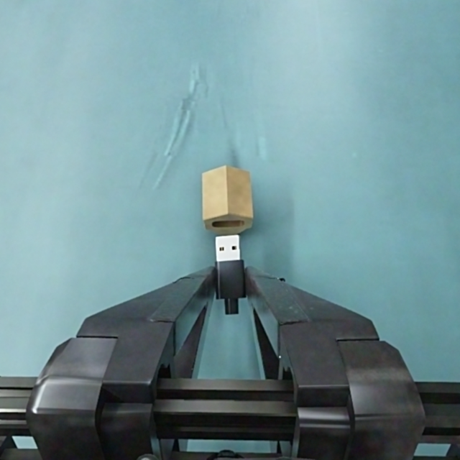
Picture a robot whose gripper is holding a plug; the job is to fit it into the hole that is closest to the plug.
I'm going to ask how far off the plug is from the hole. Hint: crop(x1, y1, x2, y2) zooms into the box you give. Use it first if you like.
crop(160, 190, 320, 350)
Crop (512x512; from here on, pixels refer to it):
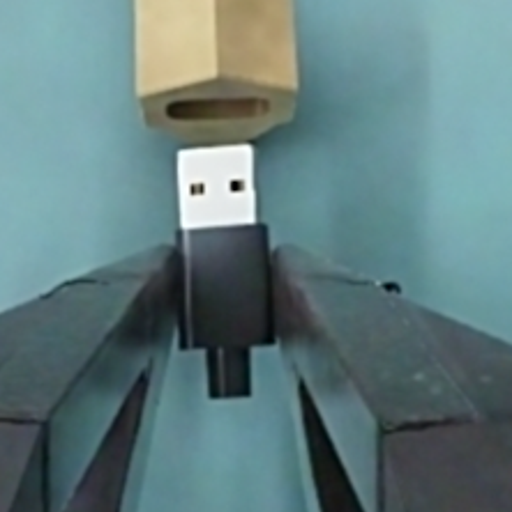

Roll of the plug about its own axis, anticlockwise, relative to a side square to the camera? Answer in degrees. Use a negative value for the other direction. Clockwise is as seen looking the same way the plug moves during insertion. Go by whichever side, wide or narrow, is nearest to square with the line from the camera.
10

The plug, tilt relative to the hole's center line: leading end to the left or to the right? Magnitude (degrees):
1° left

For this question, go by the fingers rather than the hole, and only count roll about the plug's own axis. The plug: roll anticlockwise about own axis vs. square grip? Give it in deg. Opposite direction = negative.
9

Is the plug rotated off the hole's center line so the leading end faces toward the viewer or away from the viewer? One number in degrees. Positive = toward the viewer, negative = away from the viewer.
5

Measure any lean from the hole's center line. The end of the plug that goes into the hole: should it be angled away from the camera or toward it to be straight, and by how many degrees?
Away from the camera, 5°

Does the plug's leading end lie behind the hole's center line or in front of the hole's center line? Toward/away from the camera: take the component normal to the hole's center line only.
in front

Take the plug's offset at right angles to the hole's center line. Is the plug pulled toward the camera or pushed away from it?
pulled
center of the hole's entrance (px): x=217, y=109
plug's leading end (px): x=217, y=151
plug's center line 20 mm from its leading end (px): x=224, y=281
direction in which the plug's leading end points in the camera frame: [-0.05, -0.97, 0.24]
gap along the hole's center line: 9.9 mm
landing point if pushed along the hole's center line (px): x=215, y=91
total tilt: 5°
